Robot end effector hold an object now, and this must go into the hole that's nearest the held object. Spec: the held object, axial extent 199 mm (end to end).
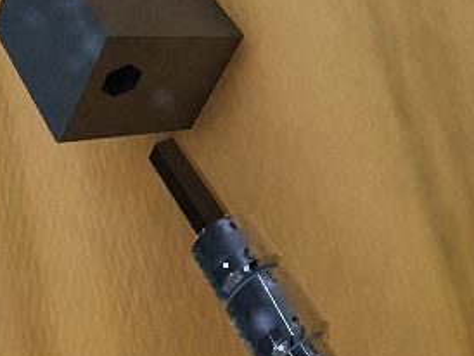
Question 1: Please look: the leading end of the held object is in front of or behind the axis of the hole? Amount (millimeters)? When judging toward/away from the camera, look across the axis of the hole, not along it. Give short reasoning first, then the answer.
Leading end at (163,147), hole at (121,80)
Gap along the axis ≈ 20.0 mm
Pushed straight in, it lands at (117,76)
Its miss has a component of 6.4 px toward the viewer
Scale that way ≈ 3.0 px/mm
Offset = 6.4 / 3.0 = 2.1 mm
Answer: In front, 2.1 mm

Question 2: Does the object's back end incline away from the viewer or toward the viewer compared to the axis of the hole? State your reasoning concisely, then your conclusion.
If it were straight, the object would be seen about 59° from end-on
It's seen about 54° from end-on
Its back end leans 59 - 54 = 5° toward the viewer, so its leading end points away from the viewer
Answer: Toward

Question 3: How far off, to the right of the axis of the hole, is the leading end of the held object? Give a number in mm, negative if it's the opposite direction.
-0.3

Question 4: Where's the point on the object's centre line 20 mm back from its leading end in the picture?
(215,225)

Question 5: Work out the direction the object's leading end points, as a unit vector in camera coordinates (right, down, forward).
[-0.54, -0.63, 0.56]
